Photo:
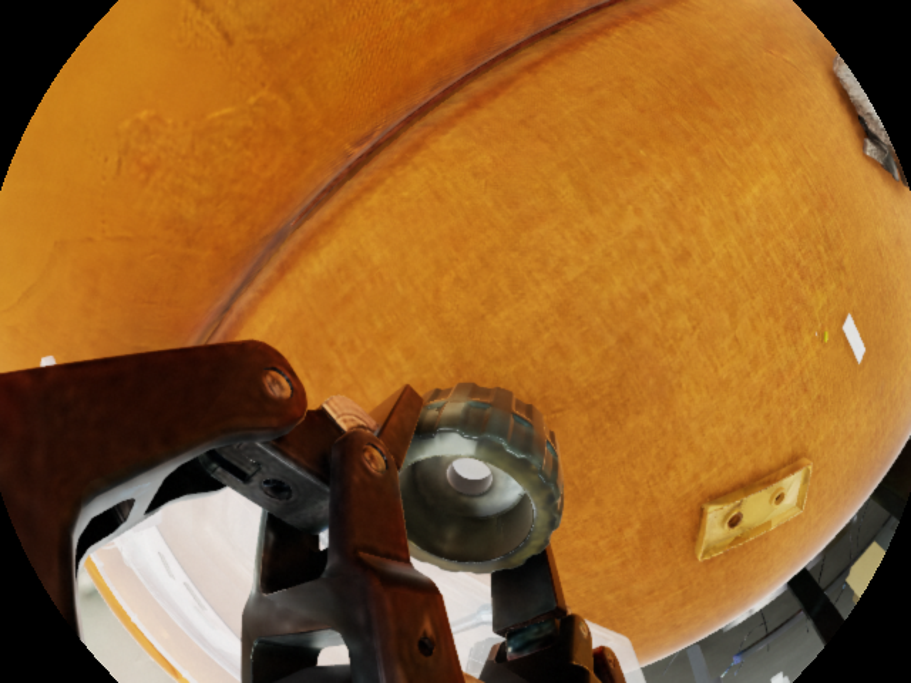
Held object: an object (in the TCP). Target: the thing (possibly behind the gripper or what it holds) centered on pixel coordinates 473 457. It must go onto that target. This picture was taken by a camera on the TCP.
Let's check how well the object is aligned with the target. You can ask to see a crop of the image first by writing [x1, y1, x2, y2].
[370, 390, 650, 670]
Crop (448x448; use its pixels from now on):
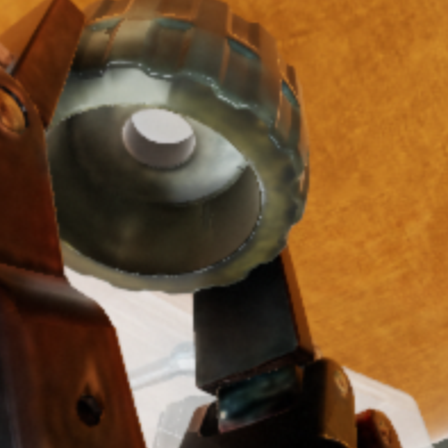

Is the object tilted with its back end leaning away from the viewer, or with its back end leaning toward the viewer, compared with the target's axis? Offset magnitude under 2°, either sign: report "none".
Away

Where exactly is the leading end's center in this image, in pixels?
(165,114)

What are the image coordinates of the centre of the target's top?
(164,107)

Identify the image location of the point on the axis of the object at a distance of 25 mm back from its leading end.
(145,186)

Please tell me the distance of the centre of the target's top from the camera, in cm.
12.1 cm

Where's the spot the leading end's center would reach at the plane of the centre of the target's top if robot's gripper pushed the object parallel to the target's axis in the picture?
(166,109)
